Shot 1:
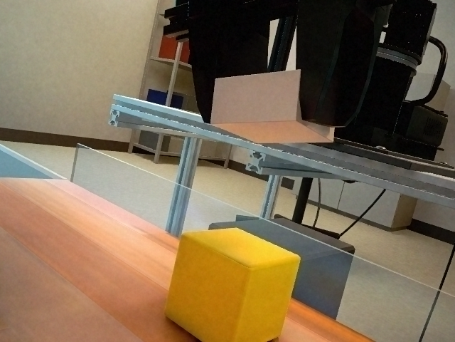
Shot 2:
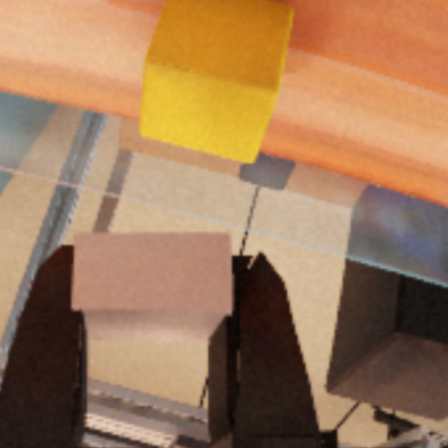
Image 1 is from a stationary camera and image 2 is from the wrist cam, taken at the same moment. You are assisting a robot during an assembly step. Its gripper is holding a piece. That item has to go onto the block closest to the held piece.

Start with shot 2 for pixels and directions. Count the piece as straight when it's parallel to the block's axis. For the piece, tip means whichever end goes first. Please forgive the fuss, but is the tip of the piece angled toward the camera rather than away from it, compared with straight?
Yes
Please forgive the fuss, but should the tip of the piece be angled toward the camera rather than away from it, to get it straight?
No
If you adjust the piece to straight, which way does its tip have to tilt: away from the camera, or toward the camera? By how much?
Away from the camera, 6 degrees
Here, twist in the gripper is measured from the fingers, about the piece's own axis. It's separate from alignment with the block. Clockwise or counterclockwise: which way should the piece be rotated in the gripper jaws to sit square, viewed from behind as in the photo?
Clockwise
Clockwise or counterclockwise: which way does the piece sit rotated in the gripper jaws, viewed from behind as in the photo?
Counterclockwise
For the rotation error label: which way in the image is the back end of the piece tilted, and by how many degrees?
Right, 14°
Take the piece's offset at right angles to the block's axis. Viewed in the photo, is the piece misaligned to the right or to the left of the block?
Left
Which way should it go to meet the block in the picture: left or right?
Right
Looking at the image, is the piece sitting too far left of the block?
Yes
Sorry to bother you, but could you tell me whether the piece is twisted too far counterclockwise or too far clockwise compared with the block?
Counterclockwise
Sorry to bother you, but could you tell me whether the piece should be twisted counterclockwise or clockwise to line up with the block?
Clockwise
